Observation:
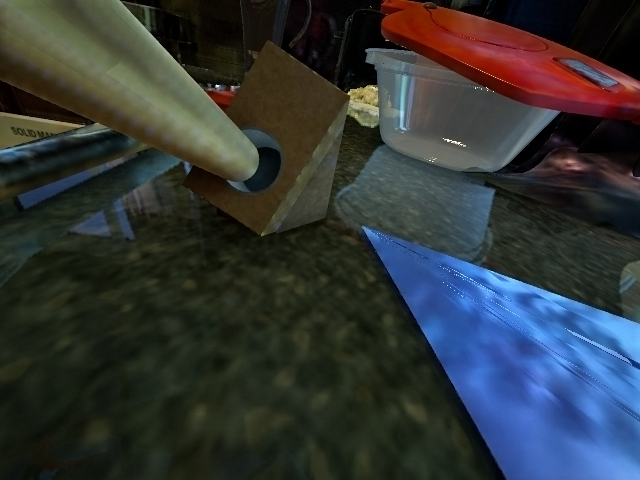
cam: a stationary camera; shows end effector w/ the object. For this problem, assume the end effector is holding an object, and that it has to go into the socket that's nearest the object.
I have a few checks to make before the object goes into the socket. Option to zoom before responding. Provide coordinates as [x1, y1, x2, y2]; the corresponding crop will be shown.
[110, 20, 320, 230]
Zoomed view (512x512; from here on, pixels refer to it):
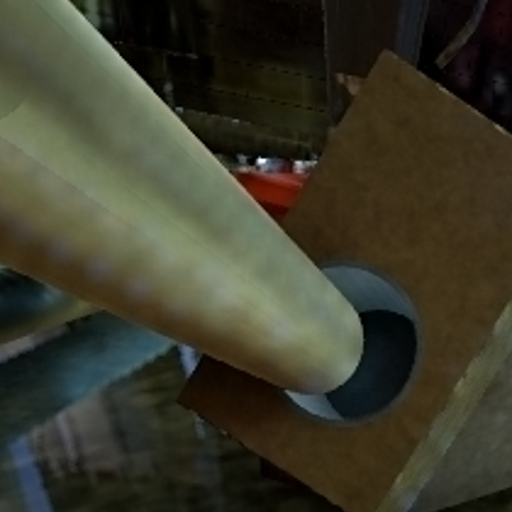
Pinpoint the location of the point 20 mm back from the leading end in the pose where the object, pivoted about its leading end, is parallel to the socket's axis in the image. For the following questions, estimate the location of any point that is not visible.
x=240, y=295
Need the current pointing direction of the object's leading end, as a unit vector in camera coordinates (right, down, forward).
[0.02, -0.08, 1.00]
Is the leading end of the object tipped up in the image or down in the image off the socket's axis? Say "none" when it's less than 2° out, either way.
none
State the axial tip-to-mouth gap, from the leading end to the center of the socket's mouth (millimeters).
1.8
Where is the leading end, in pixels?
x=313, y=342
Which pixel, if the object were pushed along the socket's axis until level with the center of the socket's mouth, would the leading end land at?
x=318, y=345
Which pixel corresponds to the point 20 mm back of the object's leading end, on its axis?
x=239, y=292
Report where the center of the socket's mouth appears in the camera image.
x=342, y=344
